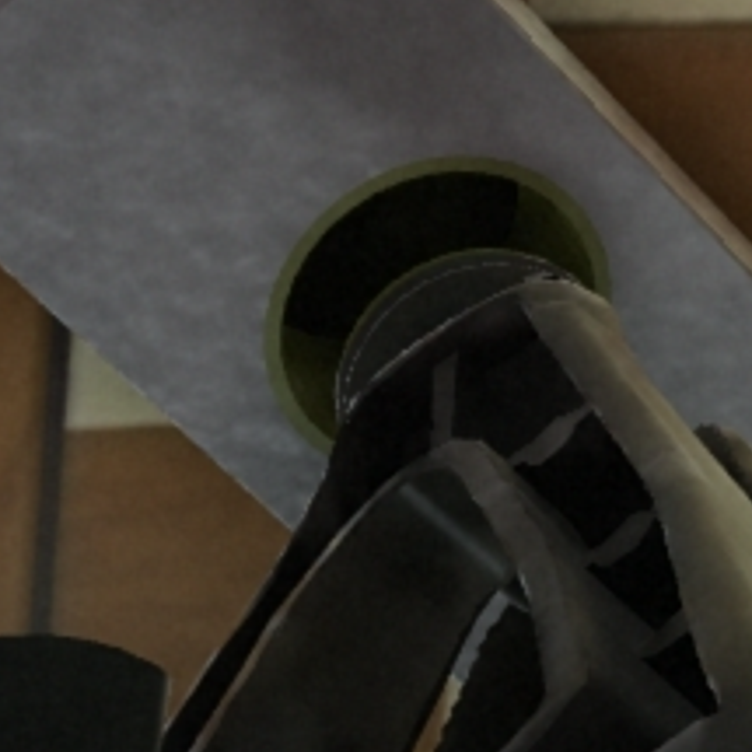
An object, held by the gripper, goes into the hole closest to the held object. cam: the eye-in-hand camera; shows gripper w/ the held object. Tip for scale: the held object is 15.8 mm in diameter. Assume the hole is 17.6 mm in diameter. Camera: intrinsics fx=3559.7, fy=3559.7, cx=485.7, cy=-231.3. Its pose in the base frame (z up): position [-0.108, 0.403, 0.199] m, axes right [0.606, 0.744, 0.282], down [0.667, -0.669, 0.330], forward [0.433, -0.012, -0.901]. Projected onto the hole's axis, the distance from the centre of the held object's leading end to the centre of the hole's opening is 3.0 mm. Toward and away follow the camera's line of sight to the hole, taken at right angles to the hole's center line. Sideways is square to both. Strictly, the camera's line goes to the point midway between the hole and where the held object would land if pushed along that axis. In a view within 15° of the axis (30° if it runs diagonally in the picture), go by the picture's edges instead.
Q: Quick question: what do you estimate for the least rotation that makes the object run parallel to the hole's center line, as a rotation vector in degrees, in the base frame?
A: [3, 10, 0]
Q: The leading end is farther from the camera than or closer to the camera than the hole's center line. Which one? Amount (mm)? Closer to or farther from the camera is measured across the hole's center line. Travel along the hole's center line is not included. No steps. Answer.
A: 3.0 mm farther
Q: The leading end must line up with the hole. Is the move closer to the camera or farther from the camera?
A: closer
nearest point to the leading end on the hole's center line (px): (454, 346)
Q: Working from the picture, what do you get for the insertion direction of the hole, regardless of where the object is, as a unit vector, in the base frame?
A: [0.00, 0.00, -1.00]
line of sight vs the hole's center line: 32 degrees
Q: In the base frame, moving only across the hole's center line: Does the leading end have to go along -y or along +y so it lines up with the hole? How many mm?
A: 0.7 mm +y
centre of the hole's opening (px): (439, 320)
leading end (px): (478, 387)
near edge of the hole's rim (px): (368, 196)
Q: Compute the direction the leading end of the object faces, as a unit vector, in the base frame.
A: [0.18, -0.05, -0.98]
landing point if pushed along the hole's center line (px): (463, 360)
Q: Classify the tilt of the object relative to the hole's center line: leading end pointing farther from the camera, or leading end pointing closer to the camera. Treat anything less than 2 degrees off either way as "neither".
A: farther
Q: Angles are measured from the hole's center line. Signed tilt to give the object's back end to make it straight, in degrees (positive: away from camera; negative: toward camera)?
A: +10°
